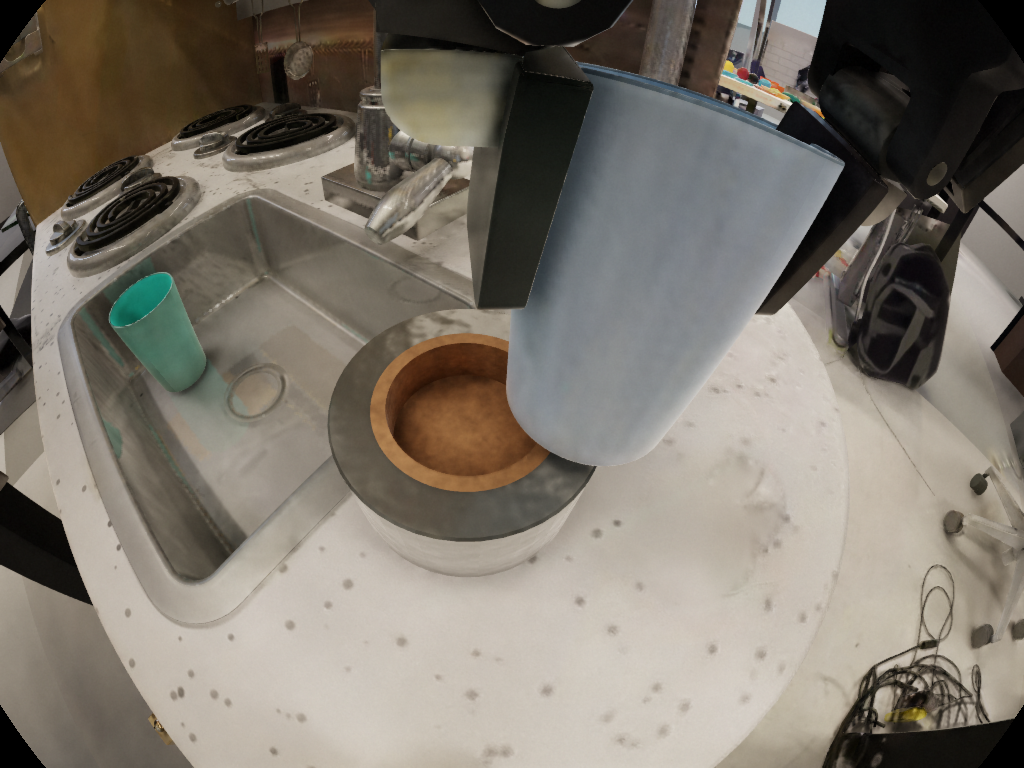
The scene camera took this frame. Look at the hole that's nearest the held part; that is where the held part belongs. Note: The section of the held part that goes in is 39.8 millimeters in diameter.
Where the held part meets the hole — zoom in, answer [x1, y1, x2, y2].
[280, 20, 910, 650]
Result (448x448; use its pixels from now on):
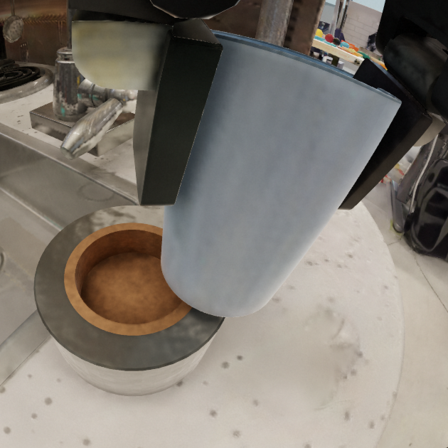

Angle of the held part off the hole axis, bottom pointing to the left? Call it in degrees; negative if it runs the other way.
1

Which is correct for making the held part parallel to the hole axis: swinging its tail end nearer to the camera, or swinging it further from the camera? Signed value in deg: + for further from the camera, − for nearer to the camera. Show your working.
Bottom at [219, 268]
50 mm back along its center line: [271, 119]
If it were straight, that would be at [269, 125]
The difference has a component of 8.6 px further from the camera
At about 1.88 px/mm, that's 8.6 / 1.88 = 4.6 mm
Its tail end leans asin(4.6 / 50) = 5° that way, so its bottom points nearer to the camera
So: -5

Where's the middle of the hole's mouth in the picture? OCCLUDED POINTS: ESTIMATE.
[132, 271]

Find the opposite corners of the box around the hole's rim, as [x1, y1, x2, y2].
[74, 229, 190, 324]

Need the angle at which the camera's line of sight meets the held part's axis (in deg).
45

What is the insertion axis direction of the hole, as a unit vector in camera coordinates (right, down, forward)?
[-0.09, 0.62, 0.78]

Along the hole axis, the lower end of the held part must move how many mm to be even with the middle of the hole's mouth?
10.4 mm

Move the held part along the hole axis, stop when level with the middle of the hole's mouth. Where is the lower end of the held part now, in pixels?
[212, 286]

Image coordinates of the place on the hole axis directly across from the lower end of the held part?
[132, 252]
